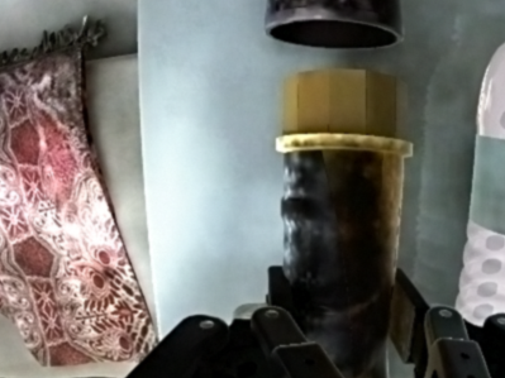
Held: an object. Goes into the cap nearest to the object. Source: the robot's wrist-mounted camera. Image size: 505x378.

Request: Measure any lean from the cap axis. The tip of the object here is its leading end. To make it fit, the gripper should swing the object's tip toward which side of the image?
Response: Right

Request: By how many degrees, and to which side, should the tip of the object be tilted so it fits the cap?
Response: 1.7° to the right

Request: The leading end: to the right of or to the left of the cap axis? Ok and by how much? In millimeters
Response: 4.8 mm right

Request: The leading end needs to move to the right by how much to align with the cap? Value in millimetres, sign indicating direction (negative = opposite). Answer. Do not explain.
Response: -4.8

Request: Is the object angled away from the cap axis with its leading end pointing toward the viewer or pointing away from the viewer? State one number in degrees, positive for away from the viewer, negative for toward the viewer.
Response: 6.4

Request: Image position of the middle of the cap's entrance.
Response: (333,35)

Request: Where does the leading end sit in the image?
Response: (345,84)

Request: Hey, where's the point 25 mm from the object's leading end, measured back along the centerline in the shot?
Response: (344,150)

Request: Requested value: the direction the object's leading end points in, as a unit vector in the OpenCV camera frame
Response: [0.02, -0.98, -0.19]

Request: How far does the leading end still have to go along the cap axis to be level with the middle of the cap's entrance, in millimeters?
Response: 18.5 mm

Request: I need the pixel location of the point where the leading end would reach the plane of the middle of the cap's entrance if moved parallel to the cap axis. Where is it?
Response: (346,36)

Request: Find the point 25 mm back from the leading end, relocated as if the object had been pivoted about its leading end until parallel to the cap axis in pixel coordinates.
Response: (342,150)
